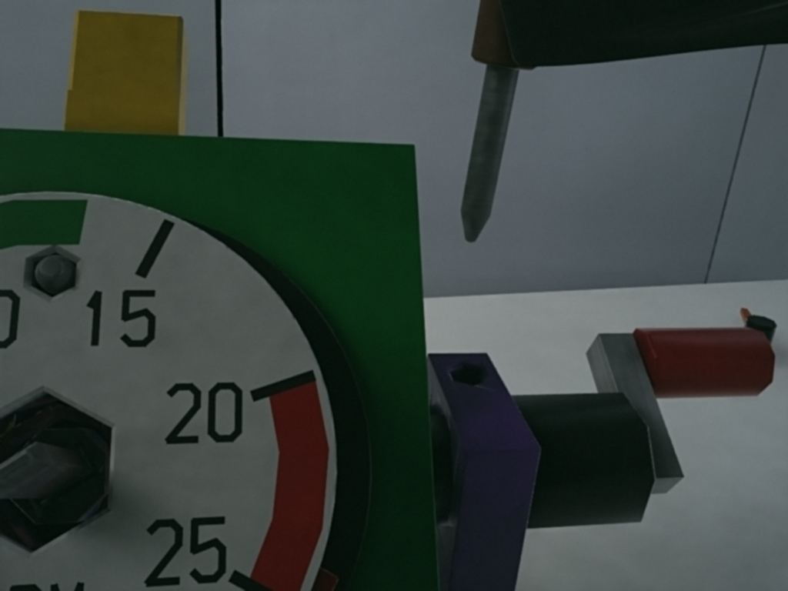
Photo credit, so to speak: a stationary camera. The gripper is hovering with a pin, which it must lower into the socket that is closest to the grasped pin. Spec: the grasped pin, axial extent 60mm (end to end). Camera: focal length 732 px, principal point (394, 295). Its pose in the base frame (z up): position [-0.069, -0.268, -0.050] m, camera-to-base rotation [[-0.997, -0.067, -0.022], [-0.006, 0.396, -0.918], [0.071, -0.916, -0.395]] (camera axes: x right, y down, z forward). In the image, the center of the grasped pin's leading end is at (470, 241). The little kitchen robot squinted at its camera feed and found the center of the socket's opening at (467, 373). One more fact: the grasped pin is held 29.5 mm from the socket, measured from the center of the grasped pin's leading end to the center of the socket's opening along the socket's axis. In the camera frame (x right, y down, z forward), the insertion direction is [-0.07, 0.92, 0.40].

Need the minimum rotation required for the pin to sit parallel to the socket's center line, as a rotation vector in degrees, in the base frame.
[1, 4, 0]
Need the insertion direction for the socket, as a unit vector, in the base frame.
[0.00, 0.00, -1.00]
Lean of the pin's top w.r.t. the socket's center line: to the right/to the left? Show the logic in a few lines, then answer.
Bottom at (470, 241)
30 mm back along its center line: (499, 87)
If it were straight, that would be at (488, 86)
The difference has a component of 10.7 px to the right
At about 5.51 px/mm, that's 10.7 / 5.51 = 1.9 mm
Its top leans asin(1.9 / 30) = 4° that way, so its bottom points to the left
Final answer: Right
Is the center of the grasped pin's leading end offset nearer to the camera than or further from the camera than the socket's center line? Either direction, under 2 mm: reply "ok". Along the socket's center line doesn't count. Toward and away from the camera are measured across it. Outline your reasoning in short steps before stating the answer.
Bottom at (470, 241), socket at (467, 373)
Gap along the axis ≈ 29.5 mm
Pushed straight in, it lands at (454, 370)
Its miss has a component of 0.7 px further from the camera
Scale that way ≈ 2.25 px/mm
Offset = 0.7 / 2.25 = 0.3 mm
Final answer: ok
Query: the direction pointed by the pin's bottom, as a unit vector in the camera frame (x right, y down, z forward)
[-0.13, 0.90, 0.41]
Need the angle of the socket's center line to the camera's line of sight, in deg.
61 deg
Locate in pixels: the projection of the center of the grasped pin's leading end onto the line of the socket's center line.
(484, 243)
